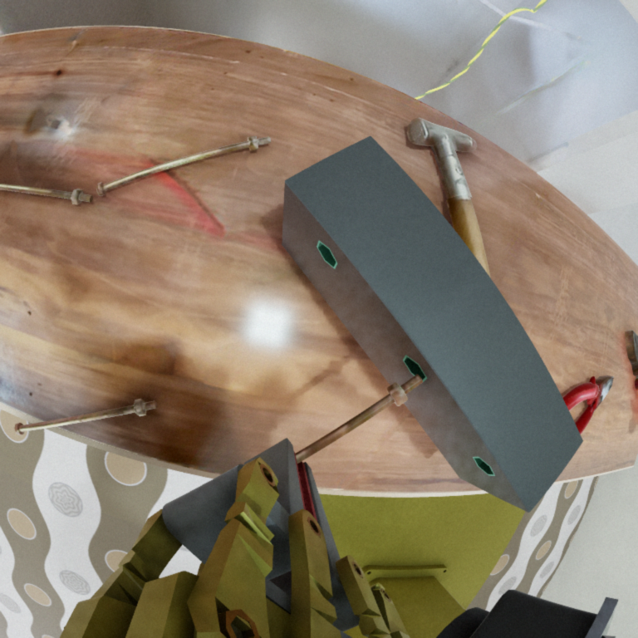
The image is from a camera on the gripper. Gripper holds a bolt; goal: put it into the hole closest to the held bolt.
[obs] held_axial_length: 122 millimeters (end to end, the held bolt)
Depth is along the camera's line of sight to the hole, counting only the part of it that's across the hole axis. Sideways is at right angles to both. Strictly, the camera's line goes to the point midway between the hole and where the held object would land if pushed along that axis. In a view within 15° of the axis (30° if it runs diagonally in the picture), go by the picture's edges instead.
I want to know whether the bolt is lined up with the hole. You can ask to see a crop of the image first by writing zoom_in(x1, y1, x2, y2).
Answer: zoom_in(340, 320, 480, 460)
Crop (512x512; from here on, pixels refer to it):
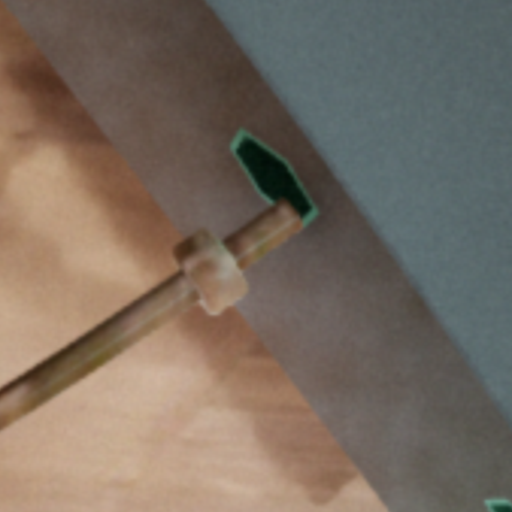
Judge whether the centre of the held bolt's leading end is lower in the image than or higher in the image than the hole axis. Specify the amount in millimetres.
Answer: Lower, 4.7 mm
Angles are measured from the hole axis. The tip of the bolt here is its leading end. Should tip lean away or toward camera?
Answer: away
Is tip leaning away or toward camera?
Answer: toward
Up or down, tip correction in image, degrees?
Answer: Up 6°
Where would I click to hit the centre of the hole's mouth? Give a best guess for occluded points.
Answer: x=273, y=178
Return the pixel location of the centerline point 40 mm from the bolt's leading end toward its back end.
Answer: x=13, y=401
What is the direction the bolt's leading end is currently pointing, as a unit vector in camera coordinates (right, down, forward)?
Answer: [0.84, -0.54, 0.07]
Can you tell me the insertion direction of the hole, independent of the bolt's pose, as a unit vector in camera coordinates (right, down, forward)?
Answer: [0.78, -0.59, 0.19]
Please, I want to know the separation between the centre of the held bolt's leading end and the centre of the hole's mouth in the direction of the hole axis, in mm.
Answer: 1.8 mm
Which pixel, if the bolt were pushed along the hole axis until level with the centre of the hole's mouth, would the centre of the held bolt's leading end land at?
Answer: x=302, y=203
